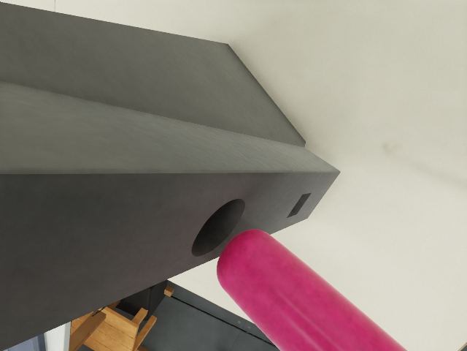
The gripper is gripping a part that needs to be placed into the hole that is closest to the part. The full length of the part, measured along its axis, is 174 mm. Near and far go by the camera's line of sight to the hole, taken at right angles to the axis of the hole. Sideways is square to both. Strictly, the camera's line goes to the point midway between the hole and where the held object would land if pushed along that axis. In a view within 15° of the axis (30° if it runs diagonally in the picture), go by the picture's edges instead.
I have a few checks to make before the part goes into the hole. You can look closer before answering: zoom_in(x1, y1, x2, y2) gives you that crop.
zoom_in(140, 121, 370, 351)
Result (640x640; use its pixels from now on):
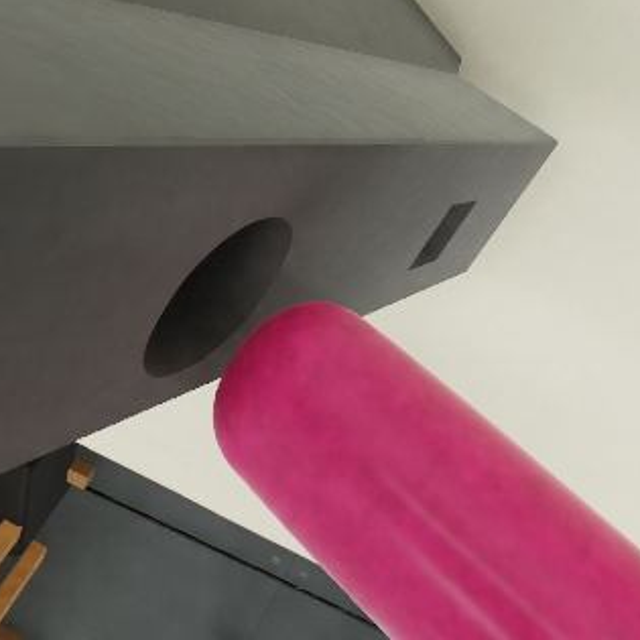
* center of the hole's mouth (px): (221, 298)
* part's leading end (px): (248, 344)
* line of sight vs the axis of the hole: 69 deg
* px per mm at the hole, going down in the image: 9.2
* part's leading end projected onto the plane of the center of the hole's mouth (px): (223, 320)
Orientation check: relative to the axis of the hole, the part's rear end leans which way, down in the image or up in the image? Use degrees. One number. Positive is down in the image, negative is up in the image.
-1
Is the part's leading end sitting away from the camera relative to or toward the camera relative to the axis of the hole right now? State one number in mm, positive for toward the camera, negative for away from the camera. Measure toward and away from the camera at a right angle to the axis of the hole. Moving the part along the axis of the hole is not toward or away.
-5.3
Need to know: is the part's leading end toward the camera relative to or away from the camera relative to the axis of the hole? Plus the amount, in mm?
away, 5.3 mm
